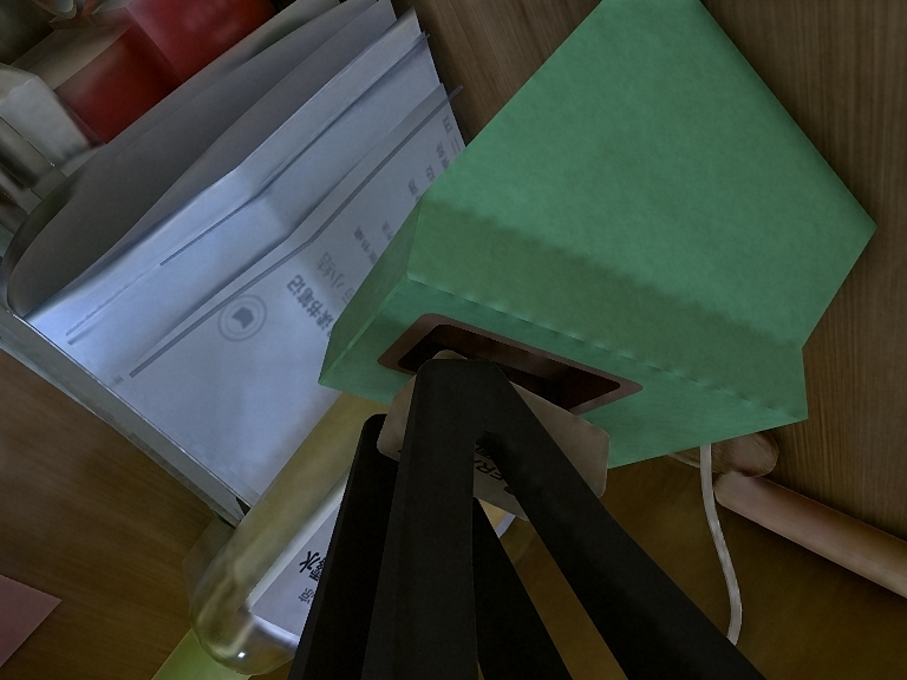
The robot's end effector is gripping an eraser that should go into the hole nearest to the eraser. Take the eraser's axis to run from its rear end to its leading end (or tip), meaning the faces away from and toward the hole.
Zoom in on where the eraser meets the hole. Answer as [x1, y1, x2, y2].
[290, 130, 730, 570]
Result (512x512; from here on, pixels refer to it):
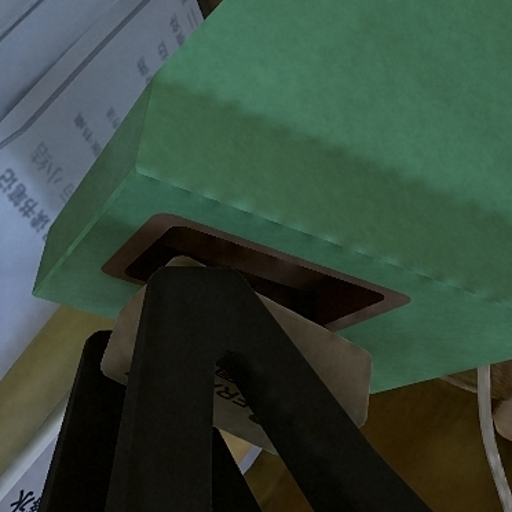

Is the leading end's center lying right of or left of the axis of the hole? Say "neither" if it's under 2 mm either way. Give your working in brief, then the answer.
Leading end at (243, 329), hole at (250, 284)
Gap along the axis ≈ 7.2 mm
Pushed straight in, it lands at (248, 291)
Its miss has a component of 0.9 px left
Scale that way ≈ 5.72 px/mm
Offset = 0.9 / 5.72 = 0.2 mm
Answer: neither

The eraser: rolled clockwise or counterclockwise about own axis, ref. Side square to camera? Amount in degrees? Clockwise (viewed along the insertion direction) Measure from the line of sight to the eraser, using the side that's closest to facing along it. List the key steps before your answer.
Across its leading end, its midline runs from (146, 279) to (334, 374)
Square to the camera, that would run from (136, 302) to (354, 356)
So it's rolled about 25° clockwise
Answer: Clockwise, 25°

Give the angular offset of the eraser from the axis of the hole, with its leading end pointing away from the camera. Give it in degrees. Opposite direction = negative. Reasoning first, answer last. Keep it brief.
Leading end at (243, 329)
10 mm back along its center line: (231, 379)
If it were straight, that would be at (236, 385)
The difference has a component of 3.2 px closer to the camera
At about 1.55 px/mm, that's 3.2 / 1.55 = 2.1 mm
Its rear end leans asin(2.1 / 10) = 12° that way, so its leading end points farther from the camera
Answer: 12

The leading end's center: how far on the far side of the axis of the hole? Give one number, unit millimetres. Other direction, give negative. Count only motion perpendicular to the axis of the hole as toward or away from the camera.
3.0

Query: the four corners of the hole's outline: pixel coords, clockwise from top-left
(120, 273), (175, 222), (391, 296), (307, 332)

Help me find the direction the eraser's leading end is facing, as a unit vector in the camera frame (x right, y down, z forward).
[0.24, -0.77, 0.59]

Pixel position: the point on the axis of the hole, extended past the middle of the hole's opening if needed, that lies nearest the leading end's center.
(245, 323)
